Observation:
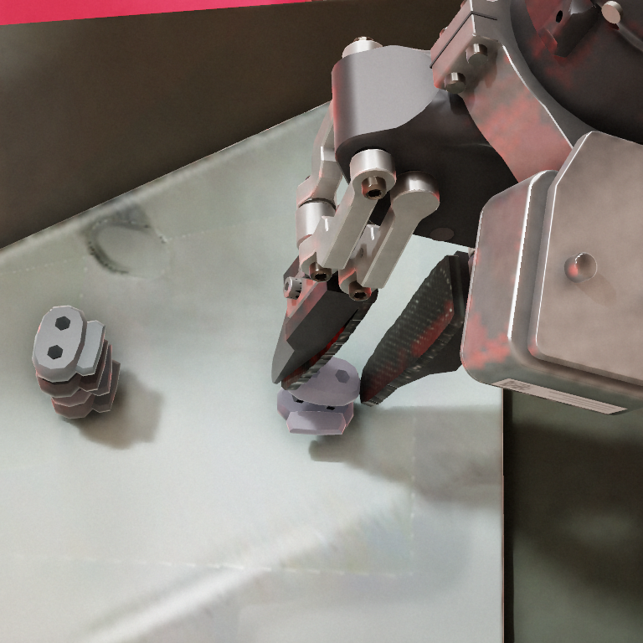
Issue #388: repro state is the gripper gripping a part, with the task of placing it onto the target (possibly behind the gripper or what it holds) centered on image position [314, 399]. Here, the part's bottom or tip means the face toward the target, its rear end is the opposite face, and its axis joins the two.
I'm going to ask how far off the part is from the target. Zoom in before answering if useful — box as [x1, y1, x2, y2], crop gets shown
[250, 330, 390, 470]
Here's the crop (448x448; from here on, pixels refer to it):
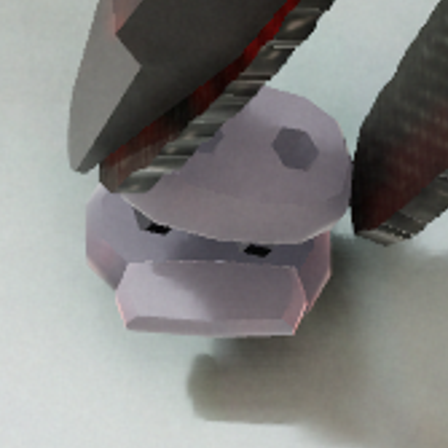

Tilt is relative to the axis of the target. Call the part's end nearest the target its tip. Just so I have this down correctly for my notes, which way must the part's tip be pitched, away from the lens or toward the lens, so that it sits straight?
Away
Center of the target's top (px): (207, 222)
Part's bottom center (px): (214, 179)
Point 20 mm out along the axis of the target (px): (203, 124)
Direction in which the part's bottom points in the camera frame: [-0.41, 0.49, 0.77]
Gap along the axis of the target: 8.4 mm
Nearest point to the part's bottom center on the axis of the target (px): (205, 182)
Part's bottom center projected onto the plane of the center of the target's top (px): (215, 219)
